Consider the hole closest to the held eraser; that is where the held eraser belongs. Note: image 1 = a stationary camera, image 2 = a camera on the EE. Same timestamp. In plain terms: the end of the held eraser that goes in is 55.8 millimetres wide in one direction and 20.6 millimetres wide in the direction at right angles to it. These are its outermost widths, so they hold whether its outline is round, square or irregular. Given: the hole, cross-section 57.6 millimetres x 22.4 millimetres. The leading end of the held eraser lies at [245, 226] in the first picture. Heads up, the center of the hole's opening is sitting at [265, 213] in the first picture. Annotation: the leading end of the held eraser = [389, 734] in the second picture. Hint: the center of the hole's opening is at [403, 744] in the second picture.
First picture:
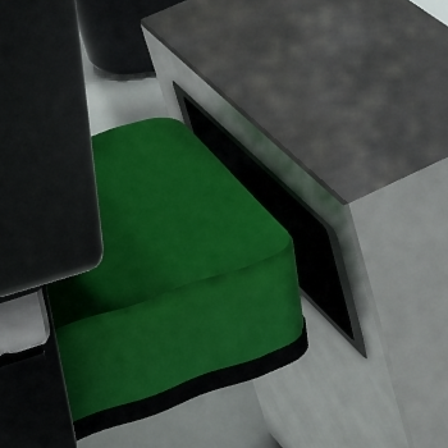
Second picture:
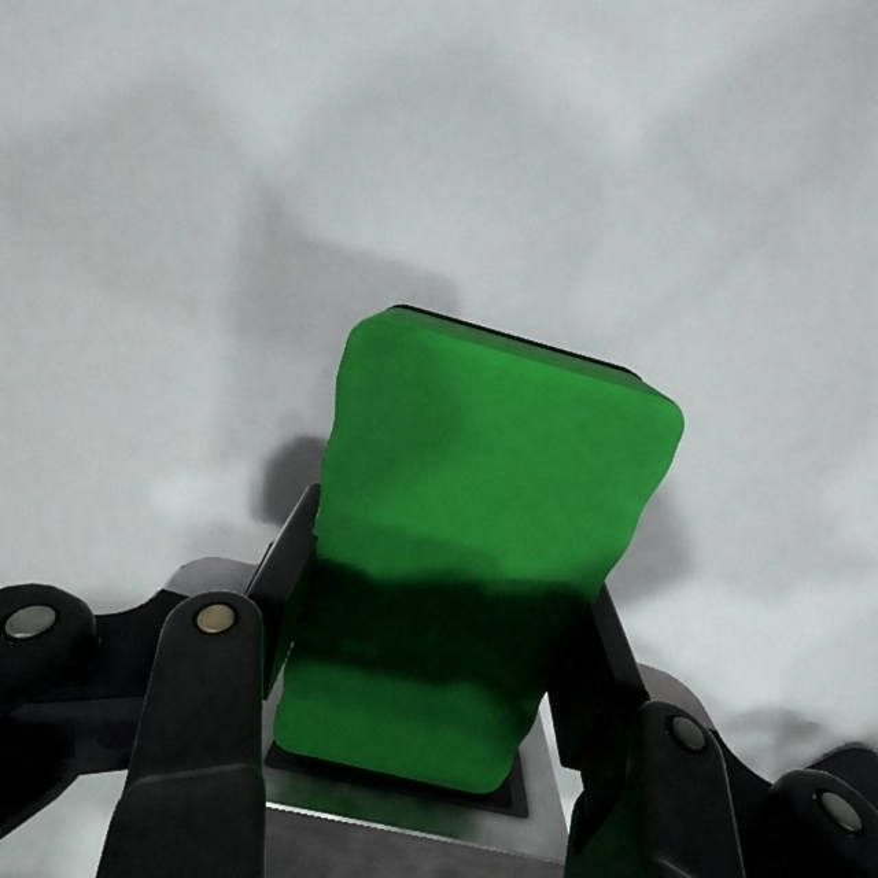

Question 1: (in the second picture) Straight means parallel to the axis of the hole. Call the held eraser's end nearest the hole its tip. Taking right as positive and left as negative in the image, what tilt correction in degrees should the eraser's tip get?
2°

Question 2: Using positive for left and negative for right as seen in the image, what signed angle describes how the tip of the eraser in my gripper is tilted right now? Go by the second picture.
2°

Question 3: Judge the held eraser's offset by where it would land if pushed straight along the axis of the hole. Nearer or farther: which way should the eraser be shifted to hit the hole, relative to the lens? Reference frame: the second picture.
Farther

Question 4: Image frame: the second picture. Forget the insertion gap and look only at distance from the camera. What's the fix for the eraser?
Move it away from the camera.

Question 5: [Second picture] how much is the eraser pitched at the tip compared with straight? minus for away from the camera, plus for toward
-6°

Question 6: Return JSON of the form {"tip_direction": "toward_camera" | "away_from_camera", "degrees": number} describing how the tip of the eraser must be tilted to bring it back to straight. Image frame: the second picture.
{"tip_direction": "toward_camera", "degrees": 6}

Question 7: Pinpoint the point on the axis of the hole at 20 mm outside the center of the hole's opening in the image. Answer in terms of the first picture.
[155, 265]

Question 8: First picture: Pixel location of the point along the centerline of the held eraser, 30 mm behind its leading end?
[67, 286]

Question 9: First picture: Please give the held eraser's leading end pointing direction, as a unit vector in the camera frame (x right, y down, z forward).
[0.89, -0.29, 0.35]

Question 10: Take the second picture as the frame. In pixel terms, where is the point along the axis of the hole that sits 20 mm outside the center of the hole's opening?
[421, 685]

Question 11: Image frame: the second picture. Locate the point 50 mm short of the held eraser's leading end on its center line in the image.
[441, 583]

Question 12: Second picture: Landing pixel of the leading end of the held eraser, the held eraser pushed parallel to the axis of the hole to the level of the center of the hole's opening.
[384, 749]

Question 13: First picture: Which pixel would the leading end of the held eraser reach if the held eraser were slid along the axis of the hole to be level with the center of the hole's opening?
[274, 213]
